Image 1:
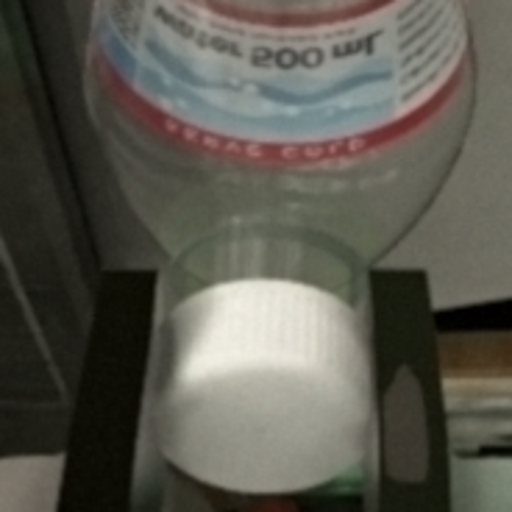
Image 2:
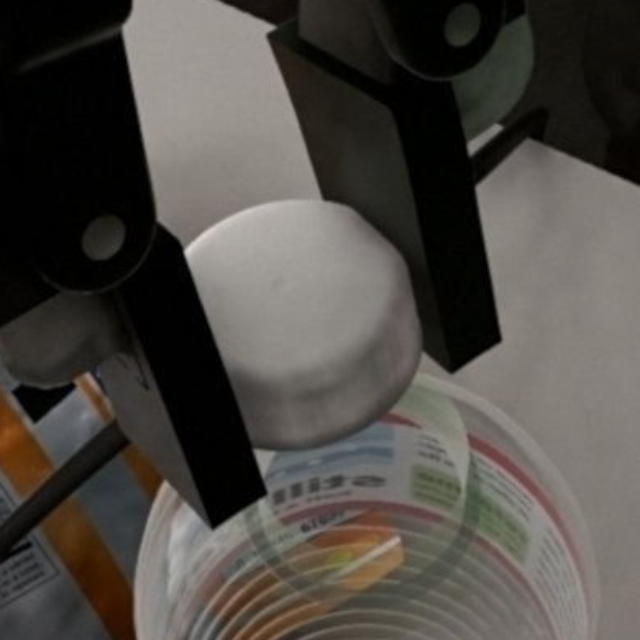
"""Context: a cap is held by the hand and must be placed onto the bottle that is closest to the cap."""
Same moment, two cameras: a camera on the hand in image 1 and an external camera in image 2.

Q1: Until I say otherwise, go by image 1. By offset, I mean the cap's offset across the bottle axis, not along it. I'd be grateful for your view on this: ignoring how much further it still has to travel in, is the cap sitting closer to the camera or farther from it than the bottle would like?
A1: closer

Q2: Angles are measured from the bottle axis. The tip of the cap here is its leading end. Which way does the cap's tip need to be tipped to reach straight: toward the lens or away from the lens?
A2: Toward the lens, by 15°.
